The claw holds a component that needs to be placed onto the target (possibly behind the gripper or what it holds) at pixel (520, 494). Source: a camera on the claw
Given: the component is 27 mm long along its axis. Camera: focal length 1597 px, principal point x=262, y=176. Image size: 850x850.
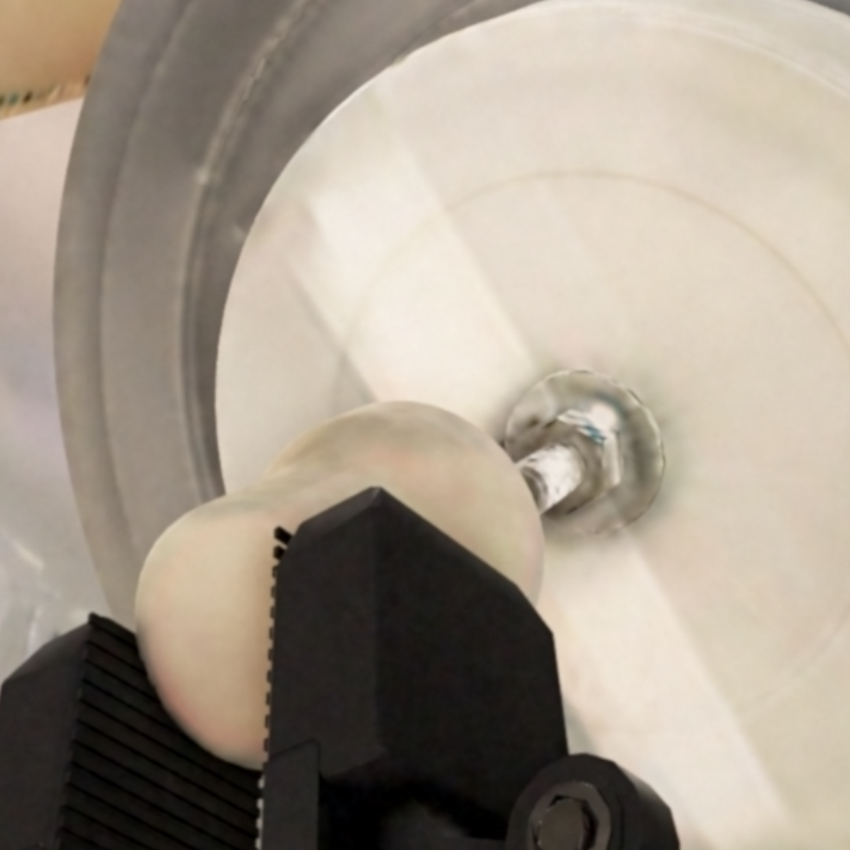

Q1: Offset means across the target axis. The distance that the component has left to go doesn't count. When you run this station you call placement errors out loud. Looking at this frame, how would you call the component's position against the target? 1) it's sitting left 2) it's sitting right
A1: 1
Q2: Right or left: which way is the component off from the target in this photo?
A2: It's off to the left.
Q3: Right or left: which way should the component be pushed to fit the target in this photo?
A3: It should be pushed to the right.
